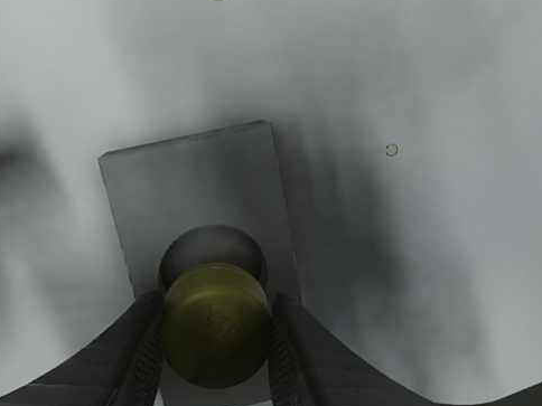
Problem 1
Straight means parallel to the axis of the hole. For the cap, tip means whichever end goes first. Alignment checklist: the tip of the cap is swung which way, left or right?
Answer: right
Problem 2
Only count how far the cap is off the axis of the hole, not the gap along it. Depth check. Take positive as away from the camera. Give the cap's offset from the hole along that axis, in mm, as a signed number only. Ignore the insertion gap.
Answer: +8
